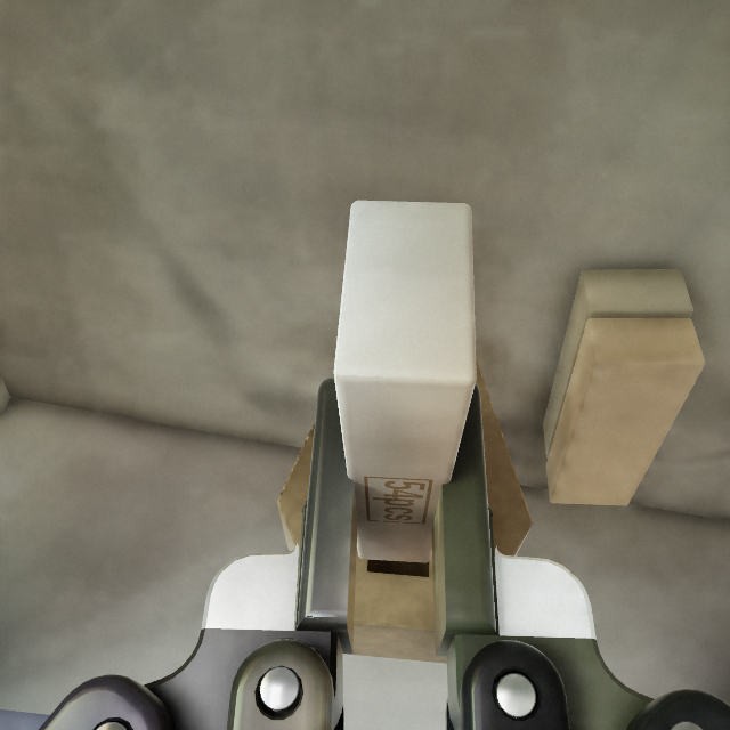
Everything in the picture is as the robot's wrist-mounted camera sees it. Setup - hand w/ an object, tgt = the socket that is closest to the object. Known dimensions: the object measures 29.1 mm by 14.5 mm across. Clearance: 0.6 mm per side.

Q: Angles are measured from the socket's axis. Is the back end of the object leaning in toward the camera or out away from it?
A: toward
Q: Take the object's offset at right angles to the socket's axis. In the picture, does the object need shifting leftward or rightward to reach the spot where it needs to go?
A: It needs shifting rightward.
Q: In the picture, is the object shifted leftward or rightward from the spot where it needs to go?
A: It's shifted leftward.
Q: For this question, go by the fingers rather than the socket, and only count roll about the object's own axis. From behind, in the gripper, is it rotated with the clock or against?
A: with
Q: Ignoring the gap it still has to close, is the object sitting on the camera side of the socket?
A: Yes
